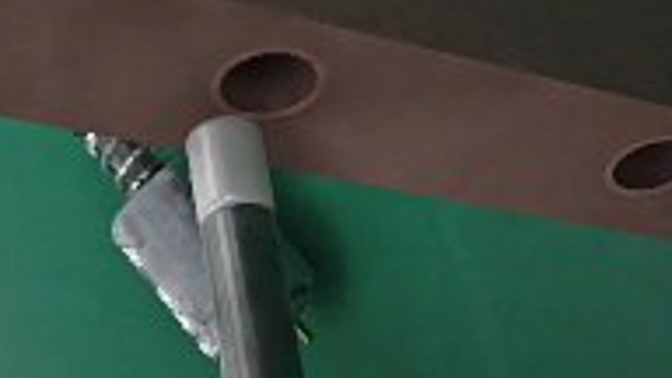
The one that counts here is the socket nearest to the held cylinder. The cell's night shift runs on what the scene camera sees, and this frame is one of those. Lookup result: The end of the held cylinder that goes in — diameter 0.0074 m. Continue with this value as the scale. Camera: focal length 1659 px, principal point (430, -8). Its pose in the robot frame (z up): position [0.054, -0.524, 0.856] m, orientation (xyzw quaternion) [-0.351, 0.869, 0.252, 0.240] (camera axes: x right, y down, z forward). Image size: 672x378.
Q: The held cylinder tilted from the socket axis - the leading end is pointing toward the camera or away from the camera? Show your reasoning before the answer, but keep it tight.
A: If it were straight, the held cylinder would be seen about 55° from end-on
It's seen about 58° from end-on
Its rear end leans 58 - 55 = 3° away from the camera, so its leading end points toward the camera
So: Toward
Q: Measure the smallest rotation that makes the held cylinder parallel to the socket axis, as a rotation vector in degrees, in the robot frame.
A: [1, 3, 2]
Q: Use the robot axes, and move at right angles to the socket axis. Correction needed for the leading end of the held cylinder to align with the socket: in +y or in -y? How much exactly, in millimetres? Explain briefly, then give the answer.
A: Move right ≈ 5.2 mm, along [-0.49, -0.50, -0.72]
Move away from the camera ≈ -3.2 mm, along [-0.28, 0.86, -0.42]
y: 5.2 × -0.5 + -3.2 × 0.86 = -5.4 mm
So: 5.4 mm -y
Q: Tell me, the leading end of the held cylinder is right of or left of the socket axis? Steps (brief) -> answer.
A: Leading end at (222, 132), socket at (268, 83)
Gap along the axis ≈ 2.6 mm
Pushed straight in, it lands at (219, 111)
Its miss has a component of 52.3 px left
Scale that way ≈ 10.16 px/mm
Offset = 52.3 / 10.16 = 5.1 mm
So: Left
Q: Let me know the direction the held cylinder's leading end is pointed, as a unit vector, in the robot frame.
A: [0.85, -0.04, -0.52]
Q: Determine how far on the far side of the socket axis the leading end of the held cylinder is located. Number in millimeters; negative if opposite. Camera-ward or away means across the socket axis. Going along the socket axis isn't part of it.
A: 3.2
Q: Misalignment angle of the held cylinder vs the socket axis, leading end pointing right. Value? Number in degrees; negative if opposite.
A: -1
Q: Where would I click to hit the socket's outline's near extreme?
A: (264, 53)
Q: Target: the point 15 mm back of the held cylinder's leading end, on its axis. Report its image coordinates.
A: (245, 266)
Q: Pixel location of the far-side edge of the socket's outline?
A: (272, 112)
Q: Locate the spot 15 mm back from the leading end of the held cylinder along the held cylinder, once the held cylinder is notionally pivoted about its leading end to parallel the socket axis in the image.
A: (241, 263)
